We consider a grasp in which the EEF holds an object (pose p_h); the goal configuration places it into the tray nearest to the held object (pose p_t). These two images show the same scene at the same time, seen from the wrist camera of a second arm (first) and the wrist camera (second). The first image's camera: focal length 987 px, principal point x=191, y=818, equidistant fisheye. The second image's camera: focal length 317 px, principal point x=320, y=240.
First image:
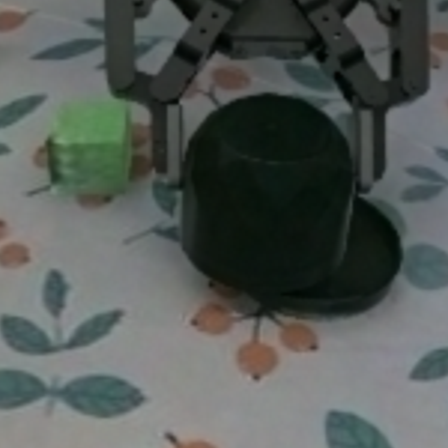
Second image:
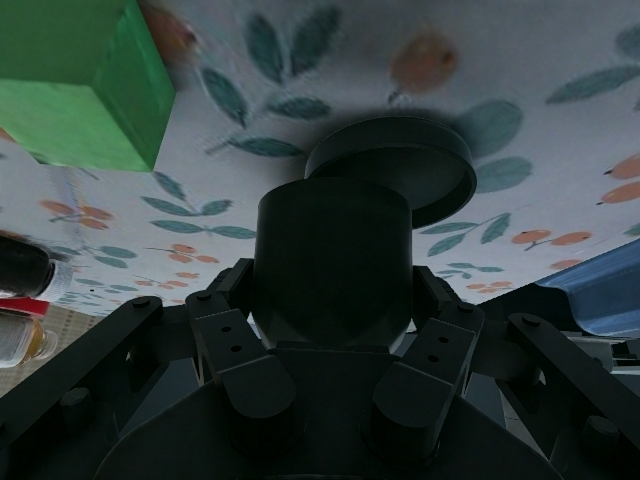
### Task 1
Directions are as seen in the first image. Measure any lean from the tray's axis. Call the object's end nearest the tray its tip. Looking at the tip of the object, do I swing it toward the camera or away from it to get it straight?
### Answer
Toward

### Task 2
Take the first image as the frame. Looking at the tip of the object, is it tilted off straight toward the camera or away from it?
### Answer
Away

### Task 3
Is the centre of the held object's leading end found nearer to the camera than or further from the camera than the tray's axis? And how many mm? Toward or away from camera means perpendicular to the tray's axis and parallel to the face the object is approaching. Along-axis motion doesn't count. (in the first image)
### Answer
nearer, 9.9 mm

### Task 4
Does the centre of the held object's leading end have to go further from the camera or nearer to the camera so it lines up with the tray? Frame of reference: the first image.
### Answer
further

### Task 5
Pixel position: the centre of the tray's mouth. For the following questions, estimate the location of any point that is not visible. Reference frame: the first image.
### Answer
x=315, y=239

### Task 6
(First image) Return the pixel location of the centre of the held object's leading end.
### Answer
x=262, y=233

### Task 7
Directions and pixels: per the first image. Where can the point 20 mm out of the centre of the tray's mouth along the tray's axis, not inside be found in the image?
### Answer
x=320, y=210

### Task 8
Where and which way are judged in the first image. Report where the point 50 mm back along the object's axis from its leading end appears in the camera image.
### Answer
x=271, y=156

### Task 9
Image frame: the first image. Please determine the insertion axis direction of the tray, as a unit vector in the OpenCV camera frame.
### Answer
[-0.01, 0.19, 0.98]

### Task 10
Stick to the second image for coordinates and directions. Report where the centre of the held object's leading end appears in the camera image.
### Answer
x=333, y=218

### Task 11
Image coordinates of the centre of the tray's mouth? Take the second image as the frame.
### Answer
x=385, y=199

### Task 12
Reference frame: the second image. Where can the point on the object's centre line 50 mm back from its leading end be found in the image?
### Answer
x=330, y=317

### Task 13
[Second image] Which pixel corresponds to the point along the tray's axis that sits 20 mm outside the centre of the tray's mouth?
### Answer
x=387, y=235

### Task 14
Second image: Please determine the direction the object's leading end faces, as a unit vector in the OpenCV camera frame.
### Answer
[0.05, -0.93, 0.36]

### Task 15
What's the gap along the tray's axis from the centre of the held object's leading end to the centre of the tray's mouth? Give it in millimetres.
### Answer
9.0 mm

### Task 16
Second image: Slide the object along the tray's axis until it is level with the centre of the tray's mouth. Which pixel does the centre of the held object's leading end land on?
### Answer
x=334, y=202

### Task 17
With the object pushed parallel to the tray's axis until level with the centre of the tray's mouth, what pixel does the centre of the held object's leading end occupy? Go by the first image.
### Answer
x=261, y=245
